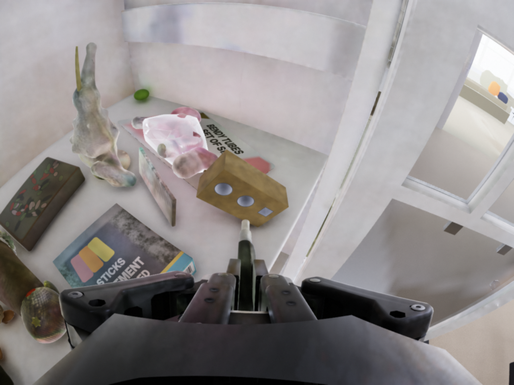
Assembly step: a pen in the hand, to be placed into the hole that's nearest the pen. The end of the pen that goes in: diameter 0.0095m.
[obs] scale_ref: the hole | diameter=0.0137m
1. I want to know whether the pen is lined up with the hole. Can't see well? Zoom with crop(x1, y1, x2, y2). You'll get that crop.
crop(200, 170, 300, 270)
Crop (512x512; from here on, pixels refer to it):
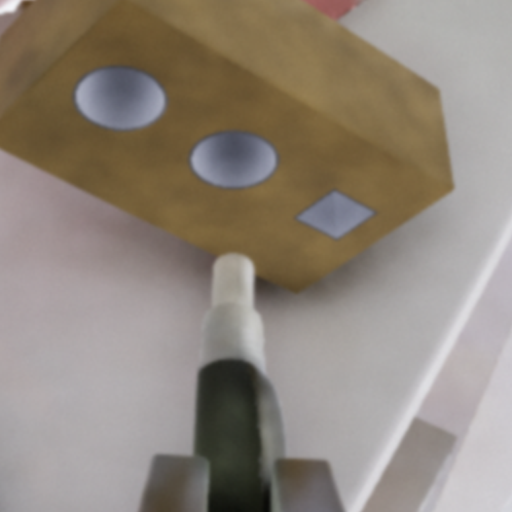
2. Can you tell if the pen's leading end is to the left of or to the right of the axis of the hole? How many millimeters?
0.0 mm
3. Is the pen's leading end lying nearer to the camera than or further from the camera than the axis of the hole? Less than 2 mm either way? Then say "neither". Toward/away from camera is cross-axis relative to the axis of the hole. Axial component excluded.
neither
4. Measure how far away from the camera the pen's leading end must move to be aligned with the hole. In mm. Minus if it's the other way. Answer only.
-0.3
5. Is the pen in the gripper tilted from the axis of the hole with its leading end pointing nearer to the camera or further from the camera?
Further
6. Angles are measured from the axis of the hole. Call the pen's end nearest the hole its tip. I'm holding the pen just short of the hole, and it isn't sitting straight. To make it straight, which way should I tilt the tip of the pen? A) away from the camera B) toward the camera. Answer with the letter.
B
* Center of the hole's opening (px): (233, 160)
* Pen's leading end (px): (233, 265)
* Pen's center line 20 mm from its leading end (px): (233, 368)
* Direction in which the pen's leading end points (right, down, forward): [-0.03, -0.64, 0.77]
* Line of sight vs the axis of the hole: 49.5°
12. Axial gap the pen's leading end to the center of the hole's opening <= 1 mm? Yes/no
No
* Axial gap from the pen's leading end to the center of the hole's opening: 20.8 mm
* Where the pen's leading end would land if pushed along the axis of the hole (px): (233, 161)
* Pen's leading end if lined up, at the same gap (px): (233, 264)
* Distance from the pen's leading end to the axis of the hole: 0.3 mm
